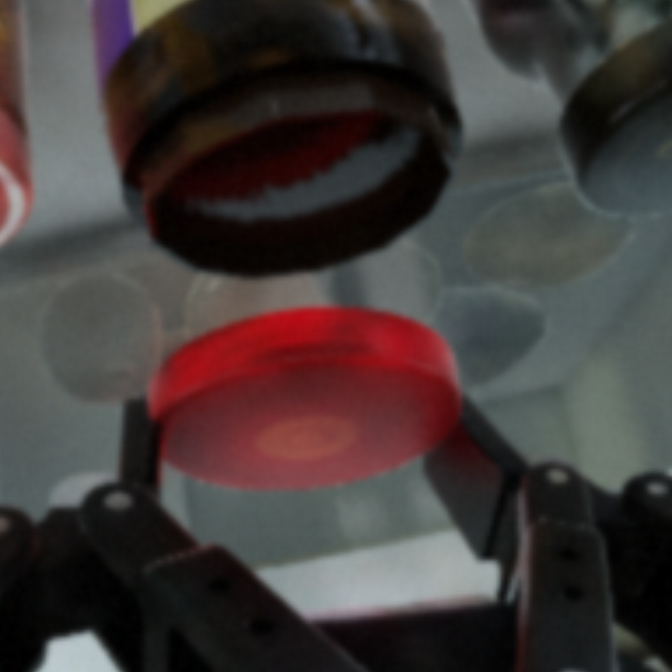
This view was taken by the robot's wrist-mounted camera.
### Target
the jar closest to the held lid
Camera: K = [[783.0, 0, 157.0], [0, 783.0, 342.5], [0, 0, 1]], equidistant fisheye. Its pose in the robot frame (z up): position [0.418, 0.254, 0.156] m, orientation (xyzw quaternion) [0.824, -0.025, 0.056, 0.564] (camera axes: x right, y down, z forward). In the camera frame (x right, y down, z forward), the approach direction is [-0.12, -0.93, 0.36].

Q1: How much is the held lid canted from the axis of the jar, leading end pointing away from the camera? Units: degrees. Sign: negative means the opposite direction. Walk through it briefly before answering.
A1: If it were straight, the held lid would be seen about 74° from end-on
It's seen about 63° from end-on
Its rear end leans 74 - 63 = 11° toward the camera, so its leading end points away from the camera
Answer: 11

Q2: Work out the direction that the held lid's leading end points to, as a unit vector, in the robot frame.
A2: [0.11, -0.16, -0.98]

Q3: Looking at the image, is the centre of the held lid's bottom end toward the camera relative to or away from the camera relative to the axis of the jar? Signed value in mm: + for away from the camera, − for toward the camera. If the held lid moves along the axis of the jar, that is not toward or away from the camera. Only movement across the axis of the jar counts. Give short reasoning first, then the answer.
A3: Leading end at x=302, y=390, jar at x=303, y=208
Gap along the axis ≈ 23.4 mm
Pushed straight on, it lands at x=282, y=288
Its miss has a component of 73.4 px away from the camera
Scale that way ≈ 2.21 px/mm
Offset = 73.4 / 2.21 = 33.2 mm
Answer: 33.2

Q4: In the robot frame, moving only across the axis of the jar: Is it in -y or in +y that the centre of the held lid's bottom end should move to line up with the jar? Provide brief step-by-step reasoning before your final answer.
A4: Move right ≈ 7.4 mm, along [0.96, 0.27, 0.00]
Move away from the camera ≈ -33.2 mm, along [0.27, -0.96, 0.00]
y: 7.4 × 0.27 + -33.2 × -0.96 = 33.9 mm
Answer: +y

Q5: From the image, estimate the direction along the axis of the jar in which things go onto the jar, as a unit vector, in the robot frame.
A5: [0.00, 0.00, -1.00]

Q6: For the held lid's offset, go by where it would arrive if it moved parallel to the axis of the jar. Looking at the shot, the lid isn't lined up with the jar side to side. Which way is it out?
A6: Left

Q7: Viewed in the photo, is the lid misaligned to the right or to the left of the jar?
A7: Left

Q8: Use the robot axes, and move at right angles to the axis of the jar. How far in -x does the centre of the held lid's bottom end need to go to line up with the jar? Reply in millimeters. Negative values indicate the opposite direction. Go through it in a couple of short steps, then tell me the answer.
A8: Move right ≈ 7.4 mm, along [0.96, 0.27, 0.00]
Move away from the camera ≈ -33.2 mm, along [0.27, -0.96, 0.00]
x: 7.4 × 0.96 + -33.2 × 0.27 = -1.9 mm
Answer: 1.9

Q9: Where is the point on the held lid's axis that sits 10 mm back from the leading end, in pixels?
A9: x=307, y=434

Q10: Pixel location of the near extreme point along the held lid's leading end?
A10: x=284, y=308

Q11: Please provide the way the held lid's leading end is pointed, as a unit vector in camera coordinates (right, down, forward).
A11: [-0.01, -0.86, 0.51]

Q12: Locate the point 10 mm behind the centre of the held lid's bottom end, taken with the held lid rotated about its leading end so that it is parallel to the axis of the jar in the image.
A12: x=311, y=436
